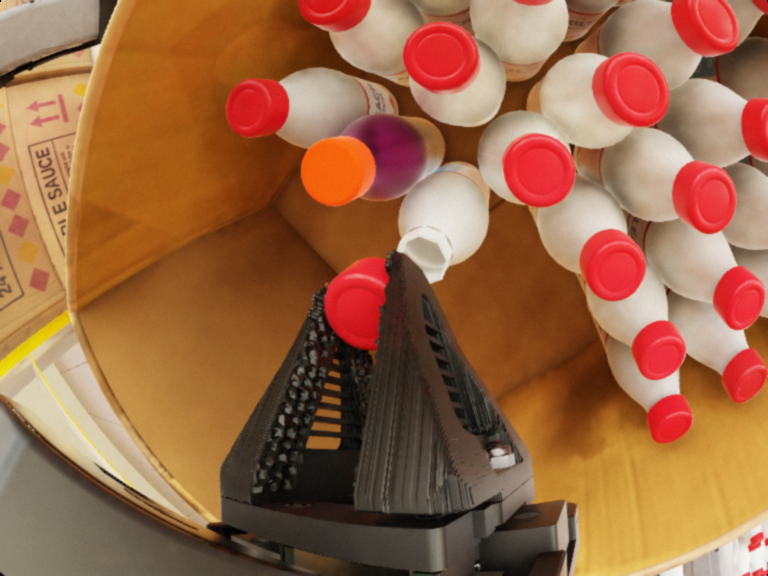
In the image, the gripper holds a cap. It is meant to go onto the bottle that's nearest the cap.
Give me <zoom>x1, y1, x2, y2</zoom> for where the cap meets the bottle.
<zoom>300, 200, 480, 380</zoom>
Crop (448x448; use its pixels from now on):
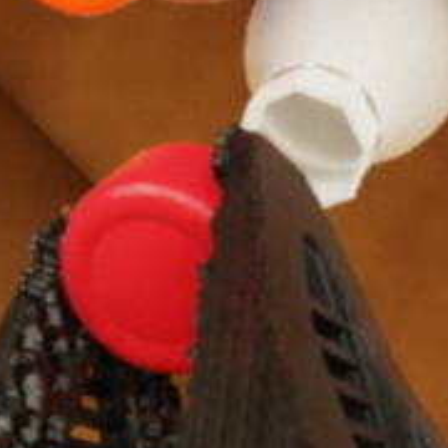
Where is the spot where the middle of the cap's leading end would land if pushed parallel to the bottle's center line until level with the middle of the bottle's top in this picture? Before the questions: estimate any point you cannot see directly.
(248, 159)
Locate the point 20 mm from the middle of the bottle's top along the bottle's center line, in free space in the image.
(273, 201)
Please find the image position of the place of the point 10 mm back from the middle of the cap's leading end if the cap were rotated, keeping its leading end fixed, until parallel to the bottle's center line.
(168, 276)
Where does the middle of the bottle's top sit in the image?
(301, 150)
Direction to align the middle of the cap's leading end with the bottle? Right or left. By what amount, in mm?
right, 9.3 mm
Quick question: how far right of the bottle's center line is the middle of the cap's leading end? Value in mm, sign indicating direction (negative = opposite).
-9.3
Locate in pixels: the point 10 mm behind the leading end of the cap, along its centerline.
(165, 271)
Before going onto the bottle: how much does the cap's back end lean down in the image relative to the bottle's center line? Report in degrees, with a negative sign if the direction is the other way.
-4
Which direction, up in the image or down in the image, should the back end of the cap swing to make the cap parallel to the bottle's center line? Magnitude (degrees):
down, 4°
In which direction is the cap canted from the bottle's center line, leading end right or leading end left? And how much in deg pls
right, 2°
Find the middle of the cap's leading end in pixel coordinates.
(192, 241)
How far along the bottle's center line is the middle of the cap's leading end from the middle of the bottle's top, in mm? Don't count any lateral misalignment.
30.1 mm
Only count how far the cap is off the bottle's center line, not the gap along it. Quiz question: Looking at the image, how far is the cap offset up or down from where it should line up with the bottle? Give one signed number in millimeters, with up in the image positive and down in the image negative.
-2.9 mm
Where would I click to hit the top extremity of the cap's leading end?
(194, 143)
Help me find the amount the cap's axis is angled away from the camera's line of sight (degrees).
33°
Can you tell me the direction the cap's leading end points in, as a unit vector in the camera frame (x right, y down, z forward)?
[0.34, -0.37, 0.86]
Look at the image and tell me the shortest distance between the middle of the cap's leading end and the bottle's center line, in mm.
9.7 mm
